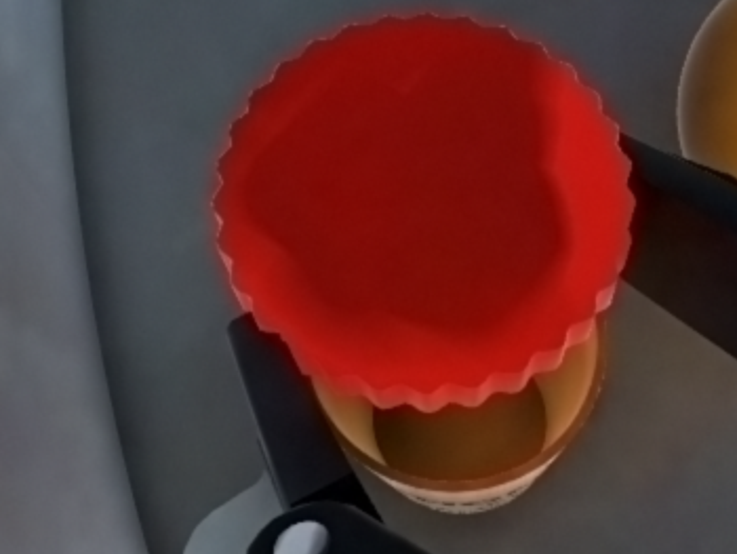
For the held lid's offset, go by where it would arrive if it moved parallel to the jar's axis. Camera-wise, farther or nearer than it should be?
Farther

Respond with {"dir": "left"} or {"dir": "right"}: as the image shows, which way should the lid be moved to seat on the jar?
{"dir": "right"}

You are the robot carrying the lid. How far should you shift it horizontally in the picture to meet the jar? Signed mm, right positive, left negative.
+1.8 mm

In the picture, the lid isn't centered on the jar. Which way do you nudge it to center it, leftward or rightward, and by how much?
Rightward, 1.8 mm

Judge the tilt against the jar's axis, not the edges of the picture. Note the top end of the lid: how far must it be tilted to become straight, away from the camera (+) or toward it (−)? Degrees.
-2°

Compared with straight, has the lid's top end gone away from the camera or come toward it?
Away
